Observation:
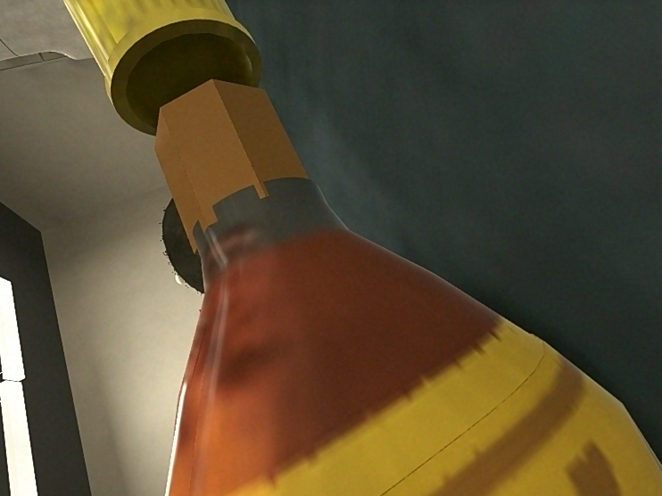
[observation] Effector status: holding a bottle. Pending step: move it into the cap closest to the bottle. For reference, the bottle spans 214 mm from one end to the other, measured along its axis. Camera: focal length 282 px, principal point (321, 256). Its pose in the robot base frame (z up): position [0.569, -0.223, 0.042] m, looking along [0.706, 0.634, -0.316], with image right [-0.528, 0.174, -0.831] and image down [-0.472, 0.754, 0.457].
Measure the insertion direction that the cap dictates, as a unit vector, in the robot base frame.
[0.66, -0.75, 0.00]
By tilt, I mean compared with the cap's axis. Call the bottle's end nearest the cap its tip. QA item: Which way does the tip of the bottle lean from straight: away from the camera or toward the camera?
The tip leans 11° away from the camera.
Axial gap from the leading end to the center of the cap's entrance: 13.0 mm
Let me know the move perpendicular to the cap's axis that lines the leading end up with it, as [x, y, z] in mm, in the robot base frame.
[2.4, 2.1, -0.4]
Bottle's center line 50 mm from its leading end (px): (320, 359)
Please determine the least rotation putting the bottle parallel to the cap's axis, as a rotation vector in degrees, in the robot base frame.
[-5, -4, -10]
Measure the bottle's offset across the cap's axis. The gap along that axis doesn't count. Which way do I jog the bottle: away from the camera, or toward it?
away
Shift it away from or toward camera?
Away
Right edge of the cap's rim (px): (251, 65)
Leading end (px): (221, 134)
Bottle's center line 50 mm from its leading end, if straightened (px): (334, 340)
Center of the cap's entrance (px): (195, 90)
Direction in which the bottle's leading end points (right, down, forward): [-0.42, -0.89, 0.19]
